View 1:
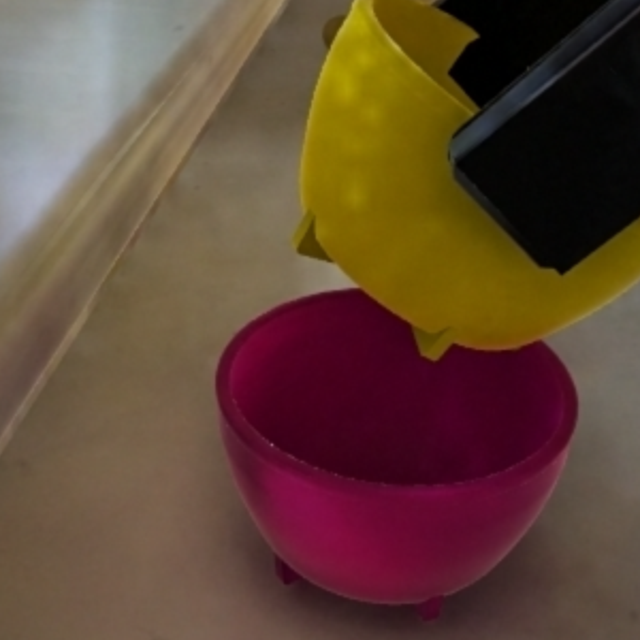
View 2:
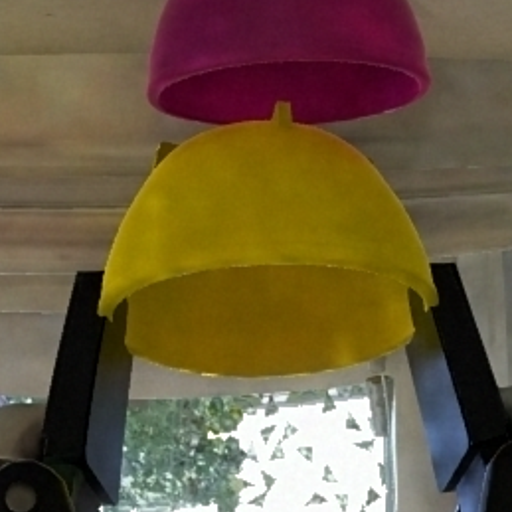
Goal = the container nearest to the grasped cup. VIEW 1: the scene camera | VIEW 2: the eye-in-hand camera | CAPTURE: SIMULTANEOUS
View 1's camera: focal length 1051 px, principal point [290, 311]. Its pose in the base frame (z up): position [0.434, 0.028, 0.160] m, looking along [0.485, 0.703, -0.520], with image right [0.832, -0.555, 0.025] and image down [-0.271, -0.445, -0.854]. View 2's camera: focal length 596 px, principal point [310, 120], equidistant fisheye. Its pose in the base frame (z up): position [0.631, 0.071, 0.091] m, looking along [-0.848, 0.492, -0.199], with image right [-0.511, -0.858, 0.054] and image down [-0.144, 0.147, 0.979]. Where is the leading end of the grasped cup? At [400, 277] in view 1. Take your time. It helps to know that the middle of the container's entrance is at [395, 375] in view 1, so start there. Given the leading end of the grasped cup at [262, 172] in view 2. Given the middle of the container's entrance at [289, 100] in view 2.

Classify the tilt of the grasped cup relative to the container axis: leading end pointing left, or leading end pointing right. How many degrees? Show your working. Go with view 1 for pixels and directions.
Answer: Leading end at [400, 277]
10 mm back along its center line: [435, 229]
If it were straight, that would be at [406, 222]
The difference has a component of 30.5 px right
At about 6.42 px/mm, that's 30.5 / 6.42 = 4.8 mm
Its back end leans asin(4.8 / 10) = 29° that way, so its leading end points left
Final answer: 29° left
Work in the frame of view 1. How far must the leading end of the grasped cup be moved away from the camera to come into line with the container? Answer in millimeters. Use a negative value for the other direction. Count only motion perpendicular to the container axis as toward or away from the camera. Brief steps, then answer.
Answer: View 1: leading end at [400, 277], container at [395, 375]
View 2: leading end at [262, 172], container at [289, 100]
Let g be the gap along the axis, d the offset away from view 1's camera, and s the offset to the right in view 1
s ≈ -0.6 mm
In view 1 it looks 15.7 mm out along the axis: 0.82 g + 0.57 d = 15.7
In view 2 it looks -6.1 mm across the axis (right is positive): -0.99 d + 0.16 s = -6.1
Solving: g = 14.9 mm, d = 6.1 mm
Final answer: -6.1
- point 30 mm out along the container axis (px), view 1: [411, 209]
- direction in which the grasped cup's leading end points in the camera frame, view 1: [-0.50, 0.74, 0.45]
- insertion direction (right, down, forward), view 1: [-0.03, 0.85, 0.52]
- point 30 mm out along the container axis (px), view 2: [296, 245]
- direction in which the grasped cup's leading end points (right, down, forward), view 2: [-0.08, -0.76, 0.64]
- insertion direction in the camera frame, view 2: [-0.05, -0.98, 0.20]
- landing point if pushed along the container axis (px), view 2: [259, 101]
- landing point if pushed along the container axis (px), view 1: [393, 354]
